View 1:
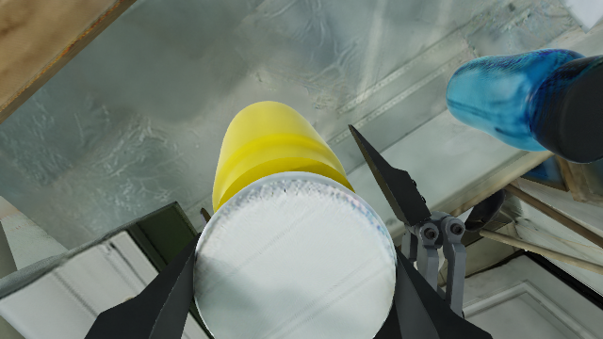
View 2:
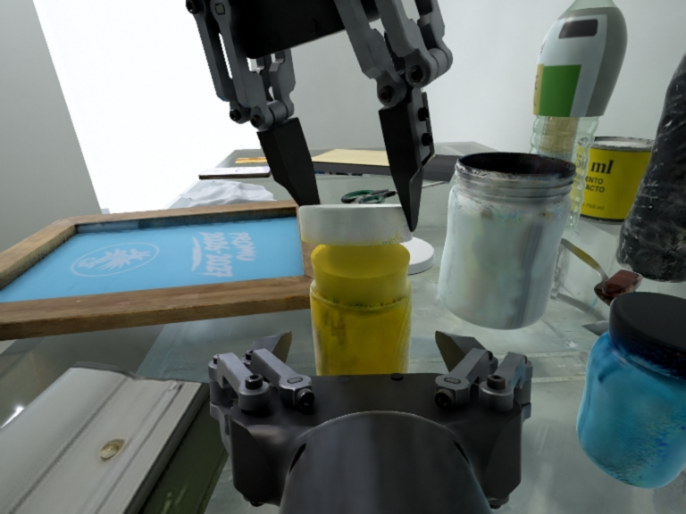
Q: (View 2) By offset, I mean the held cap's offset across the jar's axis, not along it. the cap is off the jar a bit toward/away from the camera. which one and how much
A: toward, 4.0 mm
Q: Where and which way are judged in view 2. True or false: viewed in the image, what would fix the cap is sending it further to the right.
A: True
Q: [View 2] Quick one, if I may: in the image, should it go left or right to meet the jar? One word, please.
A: right
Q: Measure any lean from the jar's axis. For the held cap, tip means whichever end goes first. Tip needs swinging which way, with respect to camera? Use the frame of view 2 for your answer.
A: Away from the camera.
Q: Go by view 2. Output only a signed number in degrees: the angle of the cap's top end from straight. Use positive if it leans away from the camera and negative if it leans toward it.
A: 16
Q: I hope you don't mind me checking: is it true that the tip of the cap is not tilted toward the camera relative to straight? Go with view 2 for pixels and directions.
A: No
